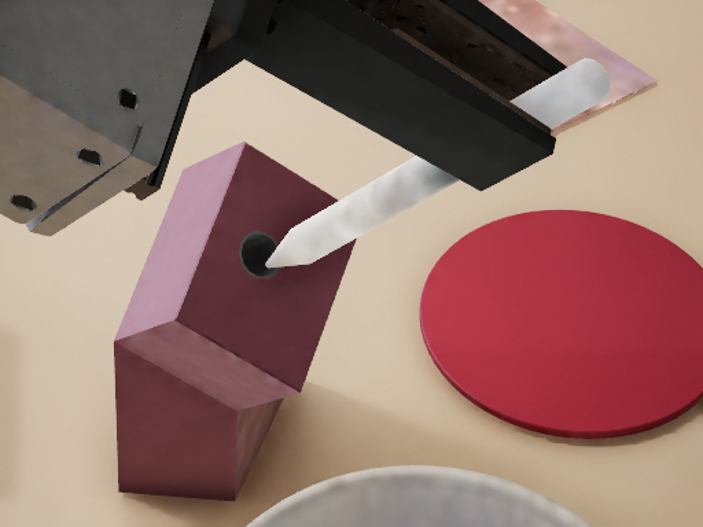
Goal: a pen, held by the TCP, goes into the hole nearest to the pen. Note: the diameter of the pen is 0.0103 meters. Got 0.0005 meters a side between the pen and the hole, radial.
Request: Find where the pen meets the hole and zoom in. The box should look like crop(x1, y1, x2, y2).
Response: crop(200, 190, 360, 350)
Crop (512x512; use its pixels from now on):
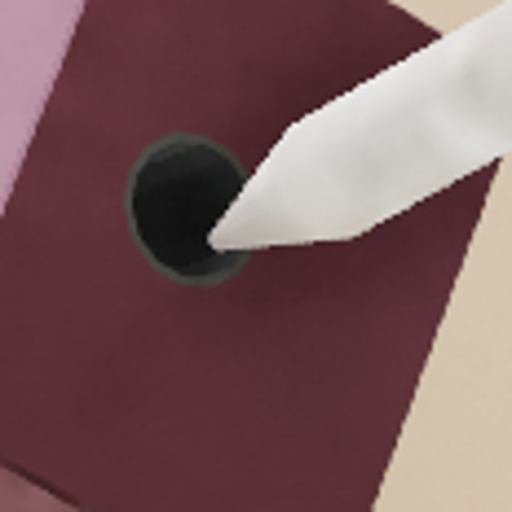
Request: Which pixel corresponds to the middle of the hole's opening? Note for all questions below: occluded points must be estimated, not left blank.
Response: (192, 209)
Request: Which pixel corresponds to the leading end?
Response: (214, 242)
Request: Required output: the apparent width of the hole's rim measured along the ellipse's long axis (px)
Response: 138 px
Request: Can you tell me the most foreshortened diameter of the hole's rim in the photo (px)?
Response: 115 px
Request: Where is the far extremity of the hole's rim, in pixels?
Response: (248, 189)
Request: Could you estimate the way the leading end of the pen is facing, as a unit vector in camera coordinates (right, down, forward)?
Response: [-0.57, 0.31, 0.76]
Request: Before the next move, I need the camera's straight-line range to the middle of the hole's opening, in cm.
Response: 63.4 cm
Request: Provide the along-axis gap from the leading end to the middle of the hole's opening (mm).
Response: 0.9 mm
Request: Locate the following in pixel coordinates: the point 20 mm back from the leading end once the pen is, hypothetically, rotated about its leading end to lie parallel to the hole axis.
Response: (346, 194)
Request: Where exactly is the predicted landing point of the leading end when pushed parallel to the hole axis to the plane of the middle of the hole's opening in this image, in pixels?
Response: (208, 245)
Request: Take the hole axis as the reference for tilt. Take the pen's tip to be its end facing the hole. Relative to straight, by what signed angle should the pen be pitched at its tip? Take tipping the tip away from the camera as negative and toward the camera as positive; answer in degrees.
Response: -5.0°
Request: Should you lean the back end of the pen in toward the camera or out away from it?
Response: toward
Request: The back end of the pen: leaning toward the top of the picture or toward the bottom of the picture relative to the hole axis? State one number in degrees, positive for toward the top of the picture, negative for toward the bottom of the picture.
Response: 5.8
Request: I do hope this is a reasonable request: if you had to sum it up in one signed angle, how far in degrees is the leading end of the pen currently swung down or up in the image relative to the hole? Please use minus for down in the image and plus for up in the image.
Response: -5.8°
